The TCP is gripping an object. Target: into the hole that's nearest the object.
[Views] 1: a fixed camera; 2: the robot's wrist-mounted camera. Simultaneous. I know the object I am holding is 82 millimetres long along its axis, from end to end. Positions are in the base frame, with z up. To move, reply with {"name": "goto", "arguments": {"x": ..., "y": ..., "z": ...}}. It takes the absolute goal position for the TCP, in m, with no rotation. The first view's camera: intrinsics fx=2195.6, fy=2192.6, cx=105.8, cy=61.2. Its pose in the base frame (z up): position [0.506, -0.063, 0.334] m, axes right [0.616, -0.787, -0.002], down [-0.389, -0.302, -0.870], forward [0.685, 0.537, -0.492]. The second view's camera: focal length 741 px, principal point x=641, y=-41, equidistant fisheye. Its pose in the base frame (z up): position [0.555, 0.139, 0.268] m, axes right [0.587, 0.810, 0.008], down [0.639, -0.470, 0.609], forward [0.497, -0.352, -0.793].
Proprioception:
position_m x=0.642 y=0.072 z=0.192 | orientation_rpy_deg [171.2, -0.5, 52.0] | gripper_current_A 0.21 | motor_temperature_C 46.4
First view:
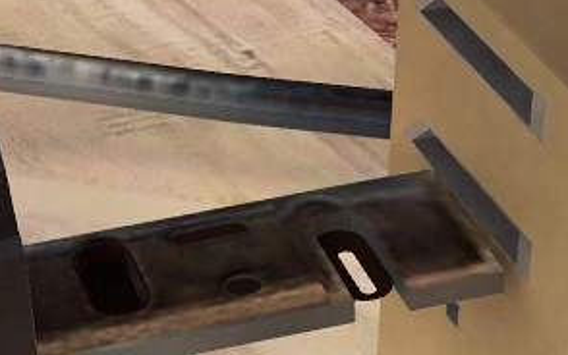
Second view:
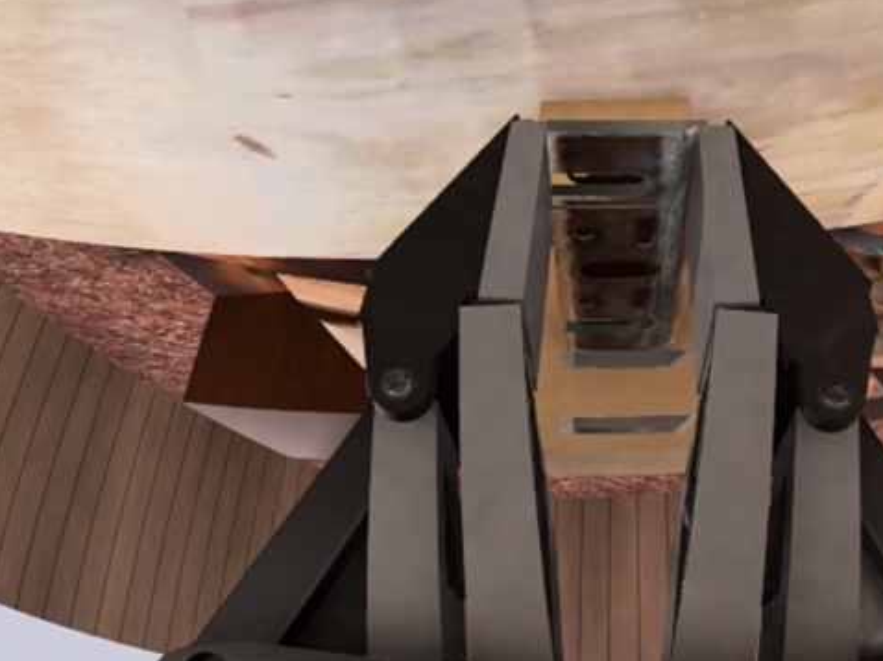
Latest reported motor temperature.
46.4 C

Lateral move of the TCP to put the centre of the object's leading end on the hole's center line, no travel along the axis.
{"name": "goto", "arguments": {"x": 0.643, "y": 0.074, "z": 0.195}}

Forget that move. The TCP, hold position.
{"name": "goto", "arguments": {"x": 0.642, "y": 0.072, "z": 0.192}}
